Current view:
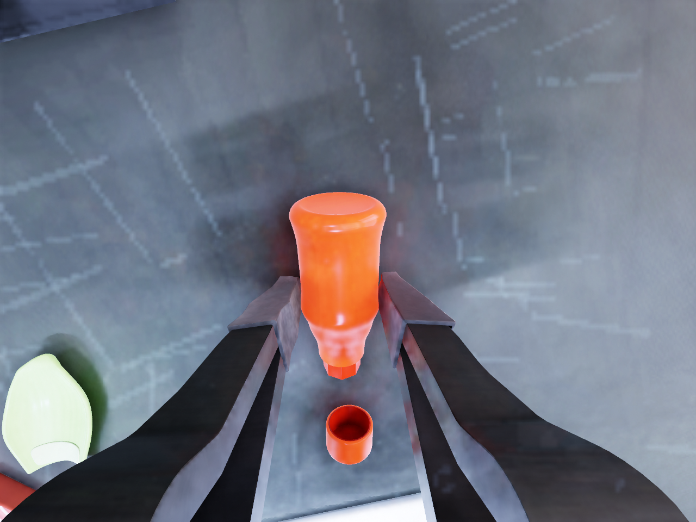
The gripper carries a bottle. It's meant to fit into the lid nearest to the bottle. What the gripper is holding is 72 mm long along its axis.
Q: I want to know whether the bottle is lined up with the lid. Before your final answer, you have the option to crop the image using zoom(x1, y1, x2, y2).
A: zoom(210, 230, 480, 500)
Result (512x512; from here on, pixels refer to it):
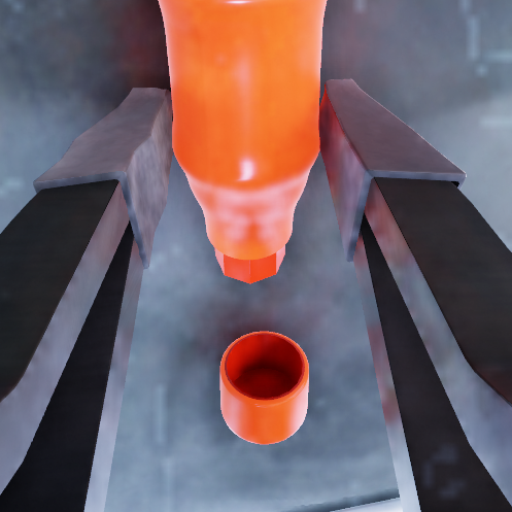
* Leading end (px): (250, 254)
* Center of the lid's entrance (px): (264, 364)
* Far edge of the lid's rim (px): (264, 334)
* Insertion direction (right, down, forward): [-0.01, 0.96, 0.28]
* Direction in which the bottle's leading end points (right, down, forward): [0.01, 0.88, 0.48]
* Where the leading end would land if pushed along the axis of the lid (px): (249, 339)

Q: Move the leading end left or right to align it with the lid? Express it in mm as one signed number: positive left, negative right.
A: -3.5

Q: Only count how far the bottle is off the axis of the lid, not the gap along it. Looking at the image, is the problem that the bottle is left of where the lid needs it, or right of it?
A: It's left of it.

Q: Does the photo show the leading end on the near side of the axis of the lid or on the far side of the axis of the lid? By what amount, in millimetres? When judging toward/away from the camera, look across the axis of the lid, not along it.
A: Far side, 7.2 mm

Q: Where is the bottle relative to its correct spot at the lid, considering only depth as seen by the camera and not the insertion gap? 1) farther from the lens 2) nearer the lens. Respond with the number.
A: 1

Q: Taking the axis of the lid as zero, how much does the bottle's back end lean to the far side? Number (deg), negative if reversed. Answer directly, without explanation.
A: -12

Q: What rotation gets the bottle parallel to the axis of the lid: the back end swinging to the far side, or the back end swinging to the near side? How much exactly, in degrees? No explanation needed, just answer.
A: Far side, 12°

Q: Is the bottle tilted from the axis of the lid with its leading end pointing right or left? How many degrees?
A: Right, 1°
